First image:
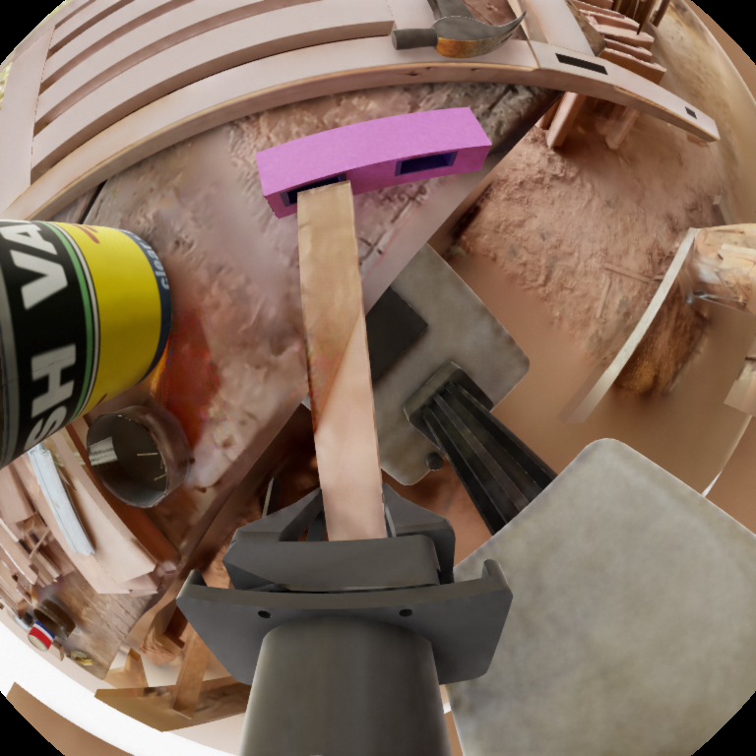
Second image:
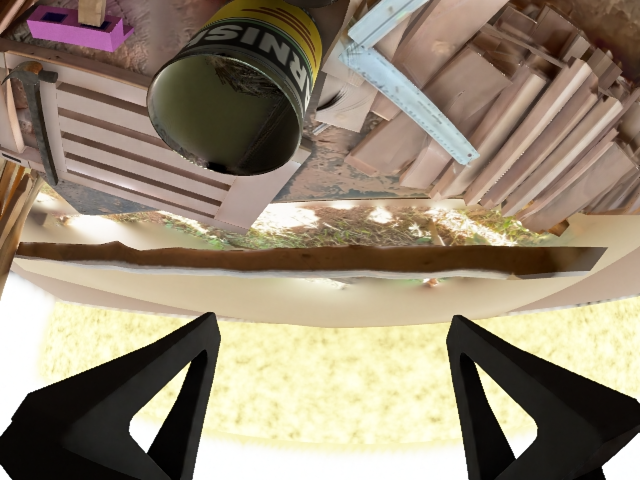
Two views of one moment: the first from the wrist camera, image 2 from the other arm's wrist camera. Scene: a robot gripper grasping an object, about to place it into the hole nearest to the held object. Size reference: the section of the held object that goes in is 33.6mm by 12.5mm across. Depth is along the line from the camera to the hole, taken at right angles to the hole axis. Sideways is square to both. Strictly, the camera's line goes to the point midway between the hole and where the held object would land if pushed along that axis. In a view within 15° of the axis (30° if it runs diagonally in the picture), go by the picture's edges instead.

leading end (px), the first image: (325, 190)
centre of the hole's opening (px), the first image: (314, 190)
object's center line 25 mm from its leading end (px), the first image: (327, 223)
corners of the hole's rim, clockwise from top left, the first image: (284, 192), (339, 176), (342, 188), (290, 204)
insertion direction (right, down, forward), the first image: [-0.29, -0.96, 0.04]
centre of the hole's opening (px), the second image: (95, 23)
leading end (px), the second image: (91, 21)
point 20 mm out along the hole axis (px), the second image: (94, 13)
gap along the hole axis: 3 mm
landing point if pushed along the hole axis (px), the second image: (91, 23)
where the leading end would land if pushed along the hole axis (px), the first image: (323, 186)

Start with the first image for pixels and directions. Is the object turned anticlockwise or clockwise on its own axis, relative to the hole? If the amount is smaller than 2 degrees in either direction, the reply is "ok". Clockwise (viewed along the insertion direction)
anticlockwise

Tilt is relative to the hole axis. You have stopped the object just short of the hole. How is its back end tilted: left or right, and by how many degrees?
Left, 11°

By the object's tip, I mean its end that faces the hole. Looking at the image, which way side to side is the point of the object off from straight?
Right

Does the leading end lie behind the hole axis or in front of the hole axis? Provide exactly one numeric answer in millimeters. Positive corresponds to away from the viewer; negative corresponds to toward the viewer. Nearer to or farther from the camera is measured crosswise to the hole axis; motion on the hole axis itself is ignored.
-1

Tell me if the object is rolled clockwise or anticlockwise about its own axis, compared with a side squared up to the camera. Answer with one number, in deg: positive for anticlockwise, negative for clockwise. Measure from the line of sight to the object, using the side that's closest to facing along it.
12

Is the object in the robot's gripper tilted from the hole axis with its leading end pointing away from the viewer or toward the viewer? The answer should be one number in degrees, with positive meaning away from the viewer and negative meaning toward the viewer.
1
